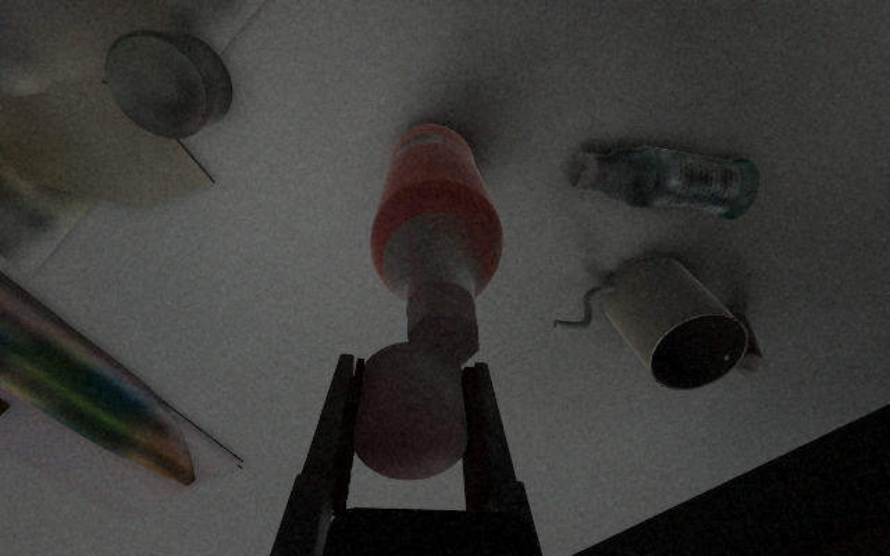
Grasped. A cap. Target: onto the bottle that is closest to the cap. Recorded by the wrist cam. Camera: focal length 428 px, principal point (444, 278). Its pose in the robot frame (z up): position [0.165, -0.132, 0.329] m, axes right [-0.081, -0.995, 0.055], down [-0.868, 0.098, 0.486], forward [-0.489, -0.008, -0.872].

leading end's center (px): (412, 383)
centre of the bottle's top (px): (443, 341)
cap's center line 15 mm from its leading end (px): (411, 422)
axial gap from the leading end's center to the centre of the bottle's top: 14 mm
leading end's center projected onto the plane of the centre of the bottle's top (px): (412, 354)
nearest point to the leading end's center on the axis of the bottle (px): (446, 370)
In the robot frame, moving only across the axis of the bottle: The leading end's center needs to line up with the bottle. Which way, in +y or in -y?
-y
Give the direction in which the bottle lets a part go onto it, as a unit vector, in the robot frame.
[0.00, 0.00, -1.00]
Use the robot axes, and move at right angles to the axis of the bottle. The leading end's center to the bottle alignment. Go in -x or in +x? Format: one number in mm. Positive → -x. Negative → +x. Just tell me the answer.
-4
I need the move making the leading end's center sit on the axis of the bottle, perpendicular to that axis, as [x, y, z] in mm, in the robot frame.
[4.0, -10.6, 0.0]
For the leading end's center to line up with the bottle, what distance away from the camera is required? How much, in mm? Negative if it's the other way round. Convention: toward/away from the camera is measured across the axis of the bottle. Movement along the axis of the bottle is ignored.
-5
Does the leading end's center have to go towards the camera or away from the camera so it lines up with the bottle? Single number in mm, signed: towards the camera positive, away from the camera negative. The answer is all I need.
5
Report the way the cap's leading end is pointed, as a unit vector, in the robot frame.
[-0.01, 0.00, -1.00]
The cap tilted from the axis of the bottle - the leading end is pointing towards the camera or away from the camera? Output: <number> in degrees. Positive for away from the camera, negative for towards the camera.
0
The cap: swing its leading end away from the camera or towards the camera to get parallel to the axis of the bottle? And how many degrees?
0°
